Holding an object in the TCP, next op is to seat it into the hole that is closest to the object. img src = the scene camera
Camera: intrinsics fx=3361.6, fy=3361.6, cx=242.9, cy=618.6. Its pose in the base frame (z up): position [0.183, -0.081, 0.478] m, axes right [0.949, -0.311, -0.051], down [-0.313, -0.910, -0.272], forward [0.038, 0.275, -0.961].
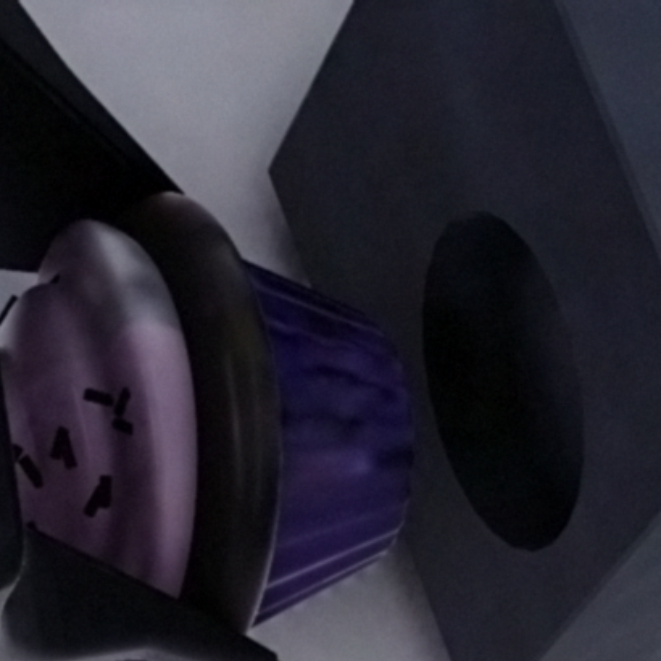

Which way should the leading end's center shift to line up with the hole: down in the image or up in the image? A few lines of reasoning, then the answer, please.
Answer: Leading end at [368, 438], hole at [499, 381]
Gap along the axis ≈ 19.6 mm
Pushed straight in, it lands at [517, 407]
Its miss has a component of 28.8 px down in the image
Scale that way ≈ 8.42 px/mm
Offset = 28.8 / 8.42 = 3.4 mm
Final answer: Up
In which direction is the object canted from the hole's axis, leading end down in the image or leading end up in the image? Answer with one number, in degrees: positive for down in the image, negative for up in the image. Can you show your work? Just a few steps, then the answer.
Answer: Leading end at [368, 438]
30 mm back along its center line: [125, 447]
If it were straight, that would be at [129, 488]
The difference has a component of 40.9 px up in the image
At about 8.84 px/mm, that's 40.9 / 8.84 = 4.6 mm
Its rear end leans asin(4.6 / 30) = 9° that way, so its leading end points down in the image
Final answer: 9
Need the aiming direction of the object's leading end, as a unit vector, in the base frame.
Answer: [0.91, -0.14, -0.38]
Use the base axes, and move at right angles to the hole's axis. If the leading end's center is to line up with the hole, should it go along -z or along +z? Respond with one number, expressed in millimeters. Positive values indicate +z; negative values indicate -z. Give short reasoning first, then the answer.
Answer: Move down in the image ≈ -3.4 mm, along [-0.11, -0.94, -0.32]
Move farther from the camera ≈ 3.4 mm, along [-0.31, 0.34, -0.89]
z: -3.4 × -0.32 + 3.4 × -0.89 = -1.9 mm
Final answer: -1.9
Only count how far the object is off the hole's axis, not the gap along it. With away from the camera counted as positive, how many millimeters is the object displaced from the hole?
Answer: -3.4 mm
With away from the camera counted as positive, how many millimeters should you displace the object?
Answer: 3.4 mm
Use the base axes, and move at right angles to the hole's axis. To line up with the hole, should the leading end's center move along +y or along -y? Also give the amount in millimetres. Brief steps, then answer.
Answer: Move down in the image ≈ -3.4 mm, along [-0.11, -0.94, -0.32]
Move farther from the camera ≈ 3.4 mm, along [-0.31, 0.34, -0.89]
y: -3.4 × -0.94 + 3.4 × 0.34 = 4.4 mm
Final answer: +y, 4.4 mm
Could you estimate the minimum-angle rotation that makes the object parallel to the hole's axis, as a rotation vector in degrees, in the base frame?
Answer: [3, -4, 8]
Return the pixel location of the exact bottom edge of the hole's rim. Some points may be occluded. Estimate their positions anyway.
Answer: [534, 551]
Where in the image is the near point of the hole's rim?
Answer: [576, 365]
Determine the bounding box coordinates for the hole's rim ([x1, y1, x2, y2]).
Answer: [422, 211, 583, 551]
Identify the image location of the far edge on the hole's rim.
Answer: [429, 397]
